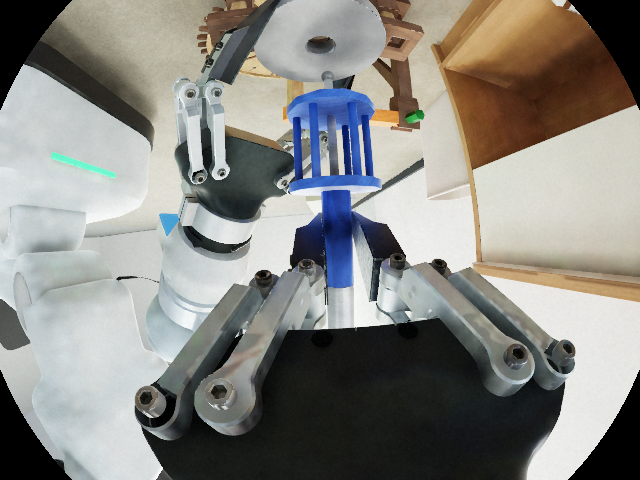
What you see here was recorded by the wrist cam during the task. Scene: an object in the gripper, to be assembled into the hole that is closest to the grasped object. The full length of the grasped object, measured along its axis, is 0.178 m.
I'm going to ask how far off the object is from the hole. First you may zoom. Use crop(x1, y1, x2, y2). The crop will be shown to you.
crop(260, 10, 380, 130)
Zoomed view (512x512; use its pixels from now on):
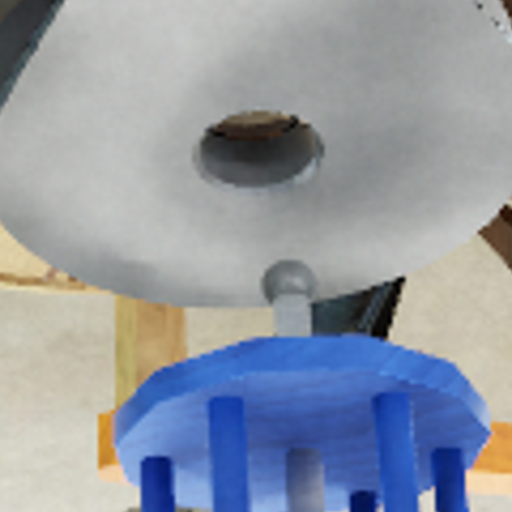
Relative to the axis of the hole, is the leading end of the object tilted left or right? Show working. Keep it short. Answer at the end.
Leading end at (287, 263)
30 mm back along its center line: (301, 441)
If it were straight, that would be at (308, 430)
The difference has a component of 7.5 px left
At about 7.56 px/mm, that's 7.5 / 7.56 = 1.0 mm
Its rear end leans asin(1.0 / 30) = 2° that way, so its leading end points right
Answer: right
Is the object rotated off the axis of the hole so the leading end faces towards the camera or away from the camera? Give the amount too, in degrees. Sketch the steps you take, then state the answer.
If it were straight, the object would be seen about 50° from end-on
It's seen about 56° from end-on
Its rear end leans 56 - 50 = 6° away from the camera, so its leading end points towards the camera
Answer: 6° towards
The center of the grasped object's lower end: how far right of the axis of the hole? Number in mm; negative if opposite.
2.2
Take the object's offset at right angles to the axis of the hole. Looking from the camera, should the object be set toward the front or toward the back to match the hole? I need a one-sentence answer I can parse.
It should be set toward the front.
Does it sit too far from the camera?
Yes.
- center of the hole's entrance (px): (258, 154)
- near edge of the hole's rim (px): (252, 113)
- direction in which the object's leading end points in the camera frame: [-0.05, -0.99, -0.11]
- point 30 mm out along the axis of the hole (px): (276, 304)
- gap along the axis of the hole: 15.0 mm
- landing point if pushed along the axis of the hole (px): (278, 193)
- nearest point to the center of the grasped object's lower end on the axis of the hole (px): (266, 224)
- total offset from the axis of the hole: 9.6 mm
